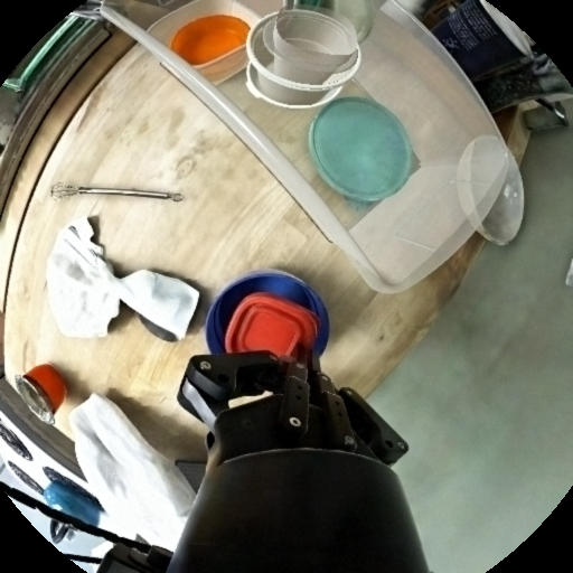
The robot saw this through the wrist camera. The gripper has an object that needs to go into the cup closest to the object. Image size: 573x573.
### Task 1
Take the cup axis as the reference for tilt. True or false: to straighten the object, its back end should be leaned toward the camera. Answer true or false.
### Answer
false
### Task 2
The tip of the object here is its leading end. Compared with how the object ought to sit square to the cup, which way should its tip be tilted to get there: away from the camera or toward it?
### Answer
Toward it
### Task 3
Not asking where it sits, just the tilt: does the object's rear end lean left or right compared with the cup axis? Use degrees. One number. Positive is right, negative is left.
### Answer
-11
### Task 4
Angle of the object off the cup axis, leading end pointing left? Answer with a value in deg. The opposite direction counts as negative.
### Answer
-11
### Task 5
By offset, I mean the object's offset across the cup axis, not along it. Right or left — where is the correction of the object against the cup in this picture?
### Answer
Left
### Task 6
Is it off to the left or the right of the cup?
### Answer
right
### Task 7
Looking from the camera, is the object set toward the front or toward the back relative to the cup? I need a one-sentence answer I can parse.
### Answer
It is set toward the front.
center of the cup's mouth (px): [268, 336]
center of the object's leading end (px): [272, 335]
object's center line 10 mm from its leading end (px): [271, 340]
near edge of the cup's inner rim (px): [258, 276]
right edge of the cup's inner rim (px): [327, 325]
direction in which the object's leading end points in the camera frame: [0.06, -0.18, 0.98]
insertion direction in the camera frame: [-0.14, -0.25, 0.96]
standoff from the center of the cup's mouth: 7.6 mm
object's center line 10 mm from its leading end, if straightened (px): [273, 341]
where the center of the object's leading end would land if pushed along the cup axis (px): [272, 331]
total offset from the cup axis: 5.2 mm
